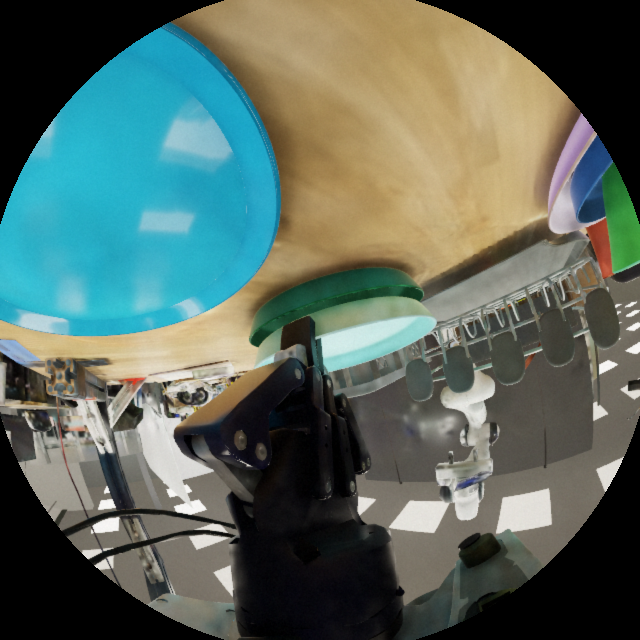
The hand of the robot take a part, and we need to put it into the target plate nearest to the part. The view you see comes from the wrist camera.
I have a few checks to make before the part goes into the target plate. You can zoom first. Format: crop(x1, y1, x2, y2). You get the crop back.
crop(110, 110, 460, 460)
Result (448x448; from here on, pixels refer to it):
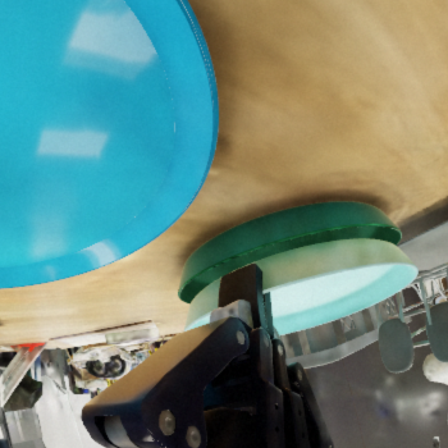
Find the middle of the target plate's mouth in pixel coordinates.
[292, 274]
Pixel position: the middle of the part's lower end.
[297, 288]
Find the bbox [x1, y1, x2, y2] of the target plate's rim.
[181, 225, 398, 304]
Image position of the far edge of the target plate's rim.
[297, 289]
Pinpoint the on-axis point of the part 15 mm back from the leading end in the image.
[302, 306]
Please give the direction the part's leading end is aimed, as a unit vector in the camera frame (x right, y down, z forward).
[-0.23, -0.91, 0.35]
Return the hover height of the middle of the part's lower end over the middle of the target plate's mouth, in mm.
12.3
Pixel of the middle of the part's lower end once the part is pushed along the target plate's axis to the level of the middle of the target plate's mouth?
[292, 273]
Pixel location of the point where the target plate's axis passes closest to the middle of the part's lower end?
[296, 288]
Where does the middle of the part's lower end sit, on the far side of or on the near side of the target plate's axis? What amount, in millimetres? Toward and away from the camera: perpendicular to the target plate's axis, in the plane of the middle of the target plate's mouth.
Hard to tell from this view: somewhere between 8.0 mm to the near side and 14.0 mm to the far side. A closer look or another angle would help.
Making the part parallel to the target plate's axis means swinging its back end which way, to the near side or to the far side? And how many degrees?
7° to the far side
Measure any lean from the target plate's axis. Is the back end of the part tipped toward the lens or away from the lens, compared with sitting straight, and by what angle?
Toward the lens, 7°
